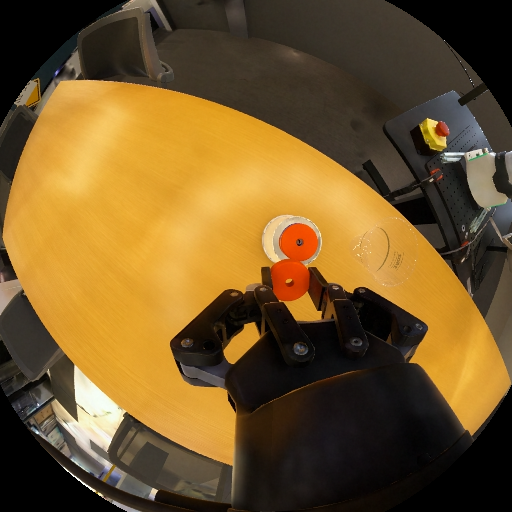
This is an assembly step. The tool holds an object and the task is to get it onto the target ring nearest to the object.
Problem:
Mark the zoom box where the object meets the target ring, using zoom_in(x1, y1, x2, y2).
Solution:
zoom_in(200, 200, 340, 340)
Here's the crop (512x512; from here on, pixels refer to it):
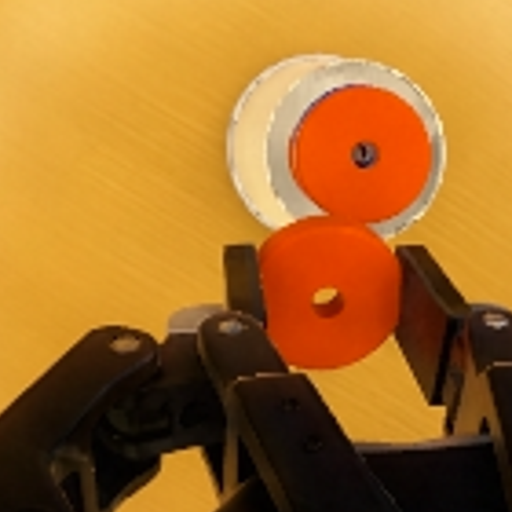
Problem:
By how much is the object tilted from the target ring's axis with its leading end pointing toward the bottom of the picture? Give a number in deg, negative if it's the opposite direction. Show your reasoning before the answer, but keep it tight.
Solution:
Leading end at [321, 285]
10 mm back along its center line: [328, 303]
If it were straight, that would be at [325, 294]
The difference has a component of 9.7 px toward the bottom of the picture
At about 4.28 px/mm, that's 9.7 / 4.28 = 2.3 mm
Its tail end leans asin(2.3 / 10) = 13° that way, so its leading end points toward the top of the picture
Answer: -13
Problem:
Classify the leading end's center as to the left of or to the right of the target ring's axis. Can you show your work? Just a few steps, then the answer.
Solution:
Leading end at [321, 285], target ring at [365, 155]
Gap along the axis ≈ 20.6 mm
Pushed straight on, it lands at [313, 270]
Its miss has a component of 50.3 px left
Scale that way ≈ 3.7 px/mm
Offset = 50.3 / 3.7 = 13.6 mm
Answer: Left
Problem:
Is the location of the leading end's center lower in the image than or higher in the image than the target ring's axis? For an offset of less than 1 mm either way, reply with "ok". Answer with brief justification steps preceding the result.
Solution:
Leading end at [321, 285], target ring at [365, 155]
Gap along the axis ≈ 20.6 mm
Pushed straight on, it lands at [313, 270]
Its miss has a component of 116.1 px toward the bottom of the picture
Scale that way ≈ 3.73 px/mm
Offset = 116.1 / 3.73 = 31.1 mm
Answer: Lower
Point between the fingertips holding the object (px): [321, 278]
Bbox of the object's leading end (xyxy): [243, 212, 395, 353]
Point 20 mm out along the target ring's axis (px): [379, 156]
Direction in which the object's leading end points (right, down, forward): [-0.02, -0.31, 0.95]
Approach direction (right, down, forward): [0.06, -0.08, 0.99]
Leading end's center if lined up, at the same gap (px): [379, 156]
